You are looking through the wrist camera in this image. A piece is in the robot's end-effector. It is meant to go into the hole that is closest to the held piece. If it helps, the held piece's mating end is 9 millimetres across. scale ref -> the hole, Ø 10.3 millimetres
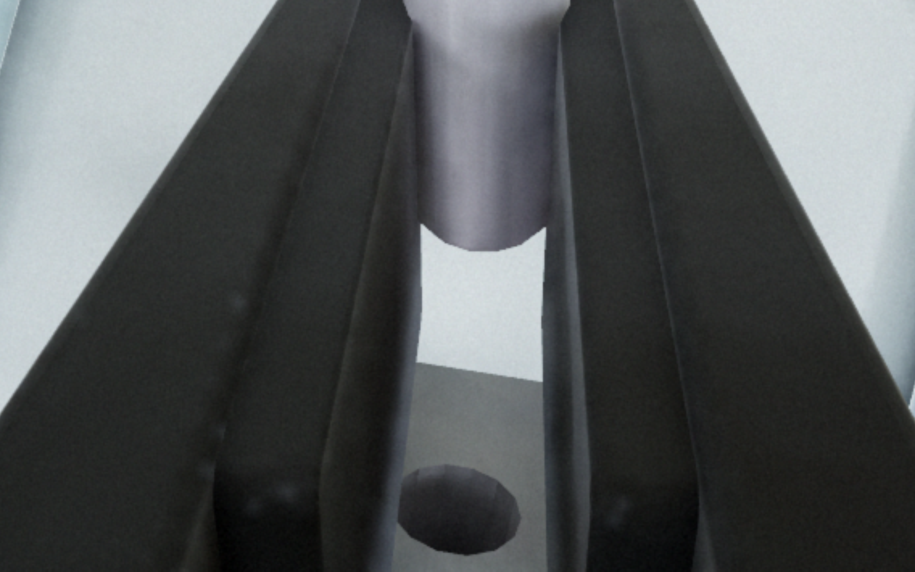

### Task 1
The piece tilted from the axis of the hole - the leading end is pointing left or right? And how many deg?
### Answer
Right, 8 degrees

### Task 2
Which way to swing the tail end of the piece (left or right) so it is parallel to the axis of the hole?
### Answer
Right

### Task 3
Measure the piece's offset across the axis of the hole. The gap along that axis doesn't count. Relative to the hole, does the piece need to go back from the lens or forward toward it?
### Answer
Back from the lens, 6.8 mm.

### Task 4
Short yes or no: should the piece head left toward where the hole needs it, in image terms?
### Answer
No

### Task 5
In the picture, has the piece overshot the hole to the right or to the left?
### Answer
It has overshot to the left.

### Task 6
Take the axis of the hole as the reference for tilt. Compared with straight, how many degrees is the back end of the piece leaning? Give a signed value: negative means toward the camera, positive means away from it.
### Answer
-10°

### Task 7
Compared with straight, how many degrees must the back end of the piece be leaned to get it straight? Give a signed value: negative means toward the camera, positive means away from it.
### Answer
+10°

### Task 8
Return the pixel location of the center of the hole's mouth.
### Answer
(455, 507)

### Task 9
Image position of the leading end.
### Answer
(484, 215)

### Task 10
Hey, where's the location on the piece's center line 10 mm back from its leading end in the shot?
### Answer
(485, 73)

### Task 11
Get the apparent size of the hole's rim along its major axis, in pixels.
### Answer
132 px

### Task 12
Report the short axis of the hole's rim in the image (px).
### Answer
87 px

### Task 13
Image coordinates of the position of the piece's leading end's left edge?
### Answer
(413, 210)

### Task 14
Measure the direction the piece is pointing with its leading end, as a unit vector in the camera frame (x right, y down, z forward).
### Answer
[0.01, 0.78, 0.62]

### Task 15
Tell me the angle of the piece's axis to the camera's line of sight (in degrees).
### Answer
53 degrees

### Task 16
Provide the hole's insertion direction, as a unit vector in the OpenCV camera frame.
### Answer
[-0.15, 0.86, 0.49]

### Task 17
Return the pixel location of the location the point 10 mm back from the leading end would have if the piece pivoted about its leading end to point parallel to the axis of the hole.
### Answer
(513, 63)

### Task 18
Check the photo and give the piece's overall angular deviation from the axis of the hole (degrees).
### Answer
13 degrees
